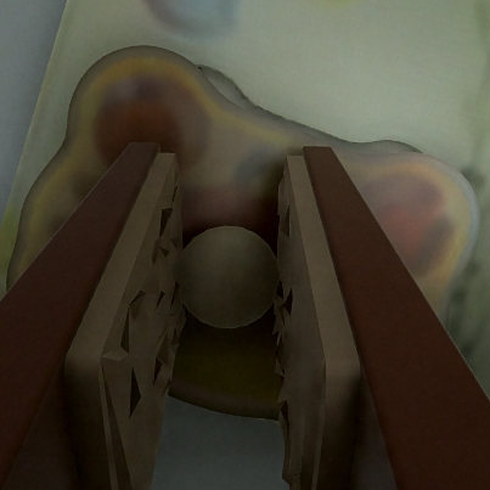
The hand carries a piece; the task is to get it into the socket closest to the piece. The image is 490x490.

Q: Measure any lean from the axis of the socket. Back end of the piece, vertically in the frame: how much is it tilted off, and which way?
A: 2°, up
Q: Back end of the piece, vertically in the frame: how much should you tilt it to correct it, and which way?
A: 2°, down
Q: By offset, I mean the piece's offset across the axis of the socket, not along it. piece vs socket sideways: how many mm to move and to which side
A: 4.0 mm, right
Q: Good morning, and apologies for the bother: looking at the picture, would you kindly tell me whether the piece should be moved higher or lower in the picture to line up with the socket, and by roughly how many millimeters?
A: Higher, by 1.9 mm
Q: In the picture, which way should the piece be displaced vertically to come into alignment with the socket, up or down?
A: Up
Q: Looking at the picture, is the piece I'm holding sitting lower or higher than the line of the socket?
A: lower
